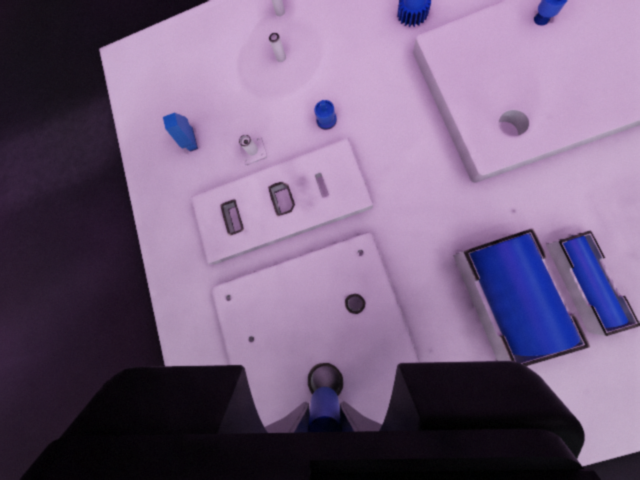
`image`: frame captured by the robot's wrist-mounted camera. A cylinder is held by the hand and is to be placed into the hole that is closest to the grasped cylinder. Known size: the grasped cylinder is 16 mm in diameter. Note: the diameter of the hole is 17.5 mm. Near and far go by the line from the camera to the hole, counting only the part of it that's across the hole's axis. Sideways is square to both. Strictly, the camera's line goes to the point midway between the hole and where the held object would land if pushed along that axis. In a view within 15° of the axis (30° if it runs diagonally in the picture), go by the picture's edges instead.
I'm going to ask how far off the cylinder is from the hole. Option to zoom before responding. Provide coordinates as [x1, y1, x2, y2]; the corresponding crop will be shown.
[260, 350, 370, 460]
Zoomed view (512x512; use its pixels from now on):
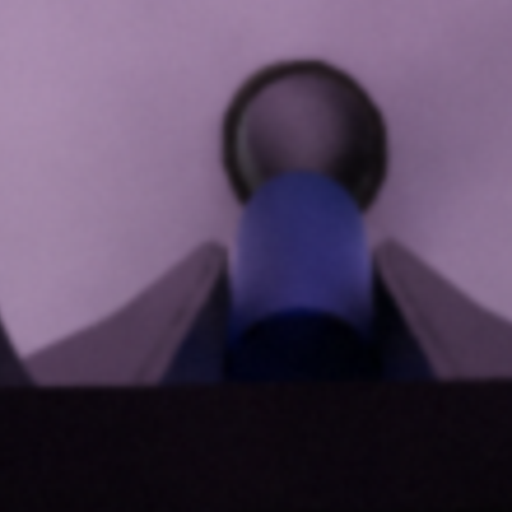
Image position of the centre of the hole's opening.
(304, 148)
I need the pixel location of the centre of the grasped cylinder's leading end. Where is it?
(301, 238)
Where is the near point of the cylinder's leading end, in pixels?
(324, 173)
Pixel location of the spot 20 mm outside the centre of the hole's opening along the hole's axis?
(283, 202)
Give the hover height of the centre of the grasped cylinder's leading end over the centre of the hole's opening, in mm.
5 mm
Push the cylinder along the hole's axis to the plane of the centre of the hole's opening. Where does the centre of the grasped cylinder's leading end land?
(306, 224)
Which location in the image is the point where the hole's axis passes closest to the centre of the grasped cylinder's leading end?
(300, 160)
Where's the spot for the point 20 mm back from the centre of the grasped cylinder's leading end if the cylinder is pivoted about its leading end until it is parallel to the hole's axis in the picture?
(278, 305)
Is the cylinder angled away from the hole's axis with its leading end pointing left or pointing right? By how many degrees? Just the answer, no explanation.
left, 6 degrees
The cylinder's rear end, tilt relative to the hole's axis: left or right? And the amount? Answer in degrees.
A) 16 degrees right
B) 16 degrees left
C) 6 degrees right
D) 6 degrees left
C
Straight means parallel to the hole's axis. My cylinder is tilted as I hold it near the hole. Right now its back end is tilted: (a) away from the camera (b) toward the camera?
b
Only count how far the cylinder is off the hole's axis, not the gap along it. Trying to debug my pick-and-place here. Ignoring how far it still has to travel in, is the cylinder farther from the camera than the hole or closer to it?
Farther
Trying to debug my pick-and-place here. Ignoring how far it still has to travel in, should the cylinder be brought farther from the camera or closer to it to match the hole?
Closer
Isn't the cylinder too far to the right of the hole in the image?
Yes
